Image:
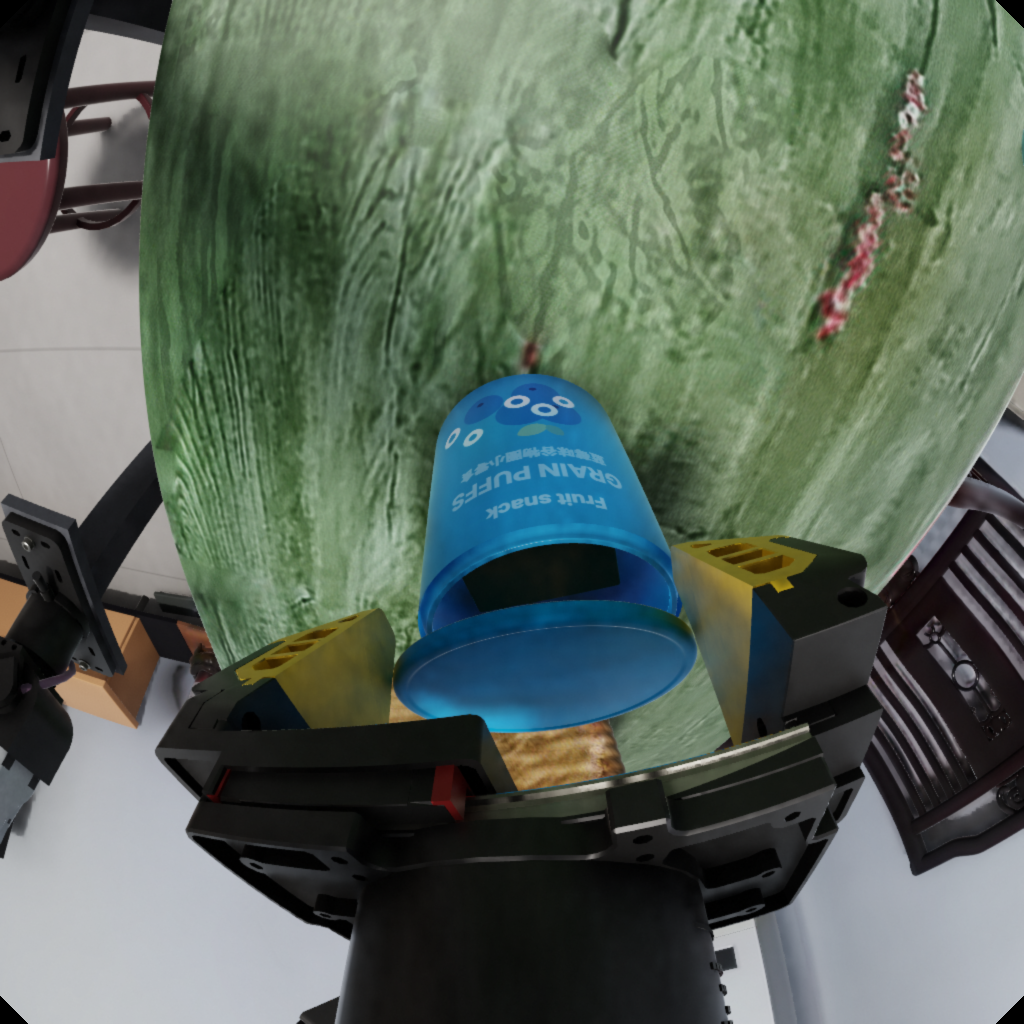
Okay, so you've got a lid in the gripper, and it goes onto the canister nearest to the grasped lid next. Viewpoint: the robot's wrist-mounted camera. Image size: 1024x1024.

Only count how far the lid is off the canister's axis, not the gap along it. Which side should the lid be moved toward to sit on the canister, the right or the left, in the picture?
right
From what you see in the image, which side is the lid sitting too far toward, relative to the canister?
The left
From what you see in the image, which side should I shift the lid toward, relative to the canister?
The right
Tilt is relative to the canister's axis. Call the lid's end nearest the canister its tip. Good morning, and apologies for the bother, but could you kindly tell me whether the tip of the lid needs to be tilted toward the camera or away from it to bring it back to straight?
Away
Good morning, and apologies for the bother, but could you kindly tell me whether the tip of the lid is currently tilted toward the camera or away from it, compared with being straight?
Toward
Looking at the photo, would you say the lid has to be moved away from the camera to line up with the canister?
No
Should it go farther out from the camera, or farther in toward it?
Farther in toward the camera, 1.7 mm.
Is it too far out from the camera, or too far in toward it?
Too far out from the camera, 1.7 mm.
